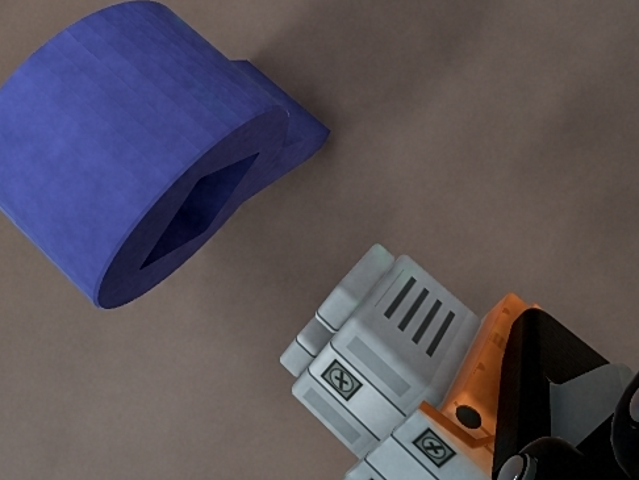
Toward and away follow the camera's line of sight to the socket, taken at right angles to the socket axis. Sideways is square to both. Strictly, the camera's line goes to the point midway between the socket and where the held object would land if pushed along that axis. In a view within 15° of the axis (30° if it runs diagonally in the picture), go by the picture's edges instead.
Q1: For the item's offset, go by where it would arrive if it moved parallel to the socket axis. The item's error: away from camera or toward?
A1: Toward the camera.
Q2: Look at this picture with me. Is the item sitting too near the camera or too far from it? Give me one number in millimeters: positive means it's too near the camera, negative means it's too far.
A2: +6.9 mm
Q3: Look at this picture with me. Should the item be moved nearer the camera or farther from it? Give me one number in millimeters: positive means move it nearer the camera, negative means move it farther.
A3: -6.9 mm
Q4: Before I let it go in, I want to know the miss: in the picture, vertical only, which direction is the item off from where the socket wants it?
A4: Up
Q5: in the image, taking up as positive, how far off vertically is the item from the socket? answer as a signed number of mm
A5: +3.0 mm
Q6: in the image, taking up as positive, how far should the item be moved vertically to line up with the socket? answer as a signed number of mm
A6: -3.0 mm
